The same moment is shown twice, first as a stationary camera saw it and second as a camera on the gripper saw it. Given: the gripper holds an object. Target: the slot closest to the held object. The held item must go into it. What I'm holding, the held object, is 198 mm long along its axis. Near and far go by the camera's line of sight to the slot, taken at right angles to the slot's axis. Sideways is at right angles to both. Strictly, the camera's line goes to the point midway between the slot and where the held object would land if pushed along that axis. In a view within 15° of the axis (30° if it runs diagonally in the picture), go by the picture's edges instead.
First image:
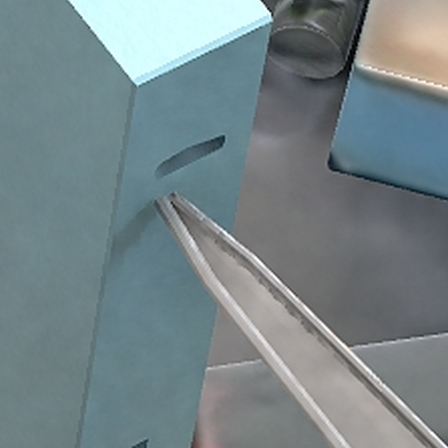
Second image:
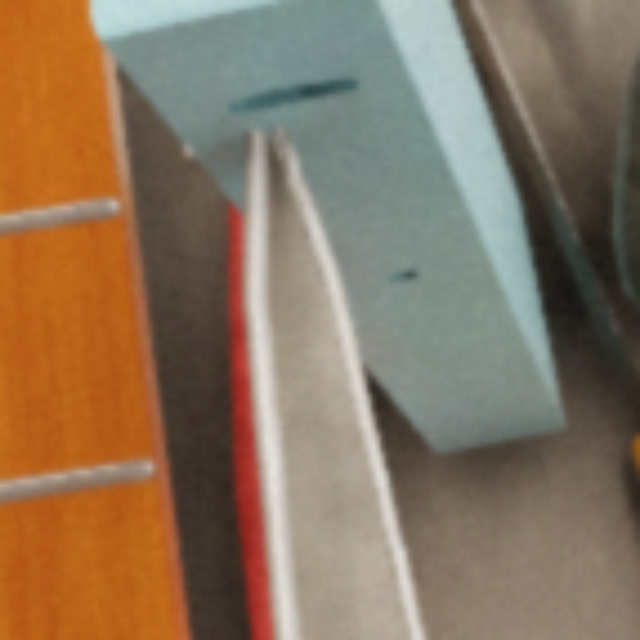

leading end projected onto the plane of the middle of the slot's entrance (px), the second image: x=264, y=124
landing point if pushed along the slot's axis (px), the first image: x=162, y=194
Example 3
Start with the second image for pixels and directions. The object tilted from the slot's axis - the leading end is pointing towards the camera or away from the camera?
away
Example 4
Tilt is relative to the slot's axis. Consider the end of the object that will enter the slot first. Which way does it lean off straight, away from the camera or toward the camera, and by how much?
Away from the camera, 6°
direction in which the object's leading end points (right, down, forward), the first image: [-0.56, -0.66, 0.51]
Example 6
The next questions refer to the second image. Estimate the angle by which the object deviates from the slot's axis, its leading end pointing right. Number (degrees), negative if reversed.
0
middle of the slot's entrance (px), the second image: x=292, y=94
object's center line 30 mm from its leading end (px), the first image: x=346, y=399
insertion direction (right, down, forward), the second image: [-0.17, -0.93, 0.33]
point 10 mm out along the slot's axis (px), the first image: x=248, y=227
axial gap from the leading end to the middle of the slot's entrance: 0 mm
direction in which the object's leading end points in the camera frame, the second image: [-0.16, -0.89, 0.43]
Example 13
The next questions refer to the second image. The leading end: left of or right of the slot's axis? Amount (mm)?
left, 2 mm
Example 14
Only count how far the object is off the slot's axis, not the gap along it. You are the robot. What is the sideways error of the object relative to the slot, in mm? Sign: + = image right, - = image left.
-2 mm
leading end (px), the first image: x=165, y=198
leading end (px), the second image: x=265, y=131
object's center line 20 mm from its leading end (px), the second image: x=313, y=427
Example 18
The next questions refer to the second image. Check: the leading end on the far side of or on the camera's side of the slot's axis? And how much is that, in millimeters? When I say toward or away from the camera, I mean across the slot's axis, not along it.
far side, 5 mm
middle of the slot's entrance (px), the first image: x=190, y=154
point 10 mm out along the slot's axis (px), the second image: x=318, y=247
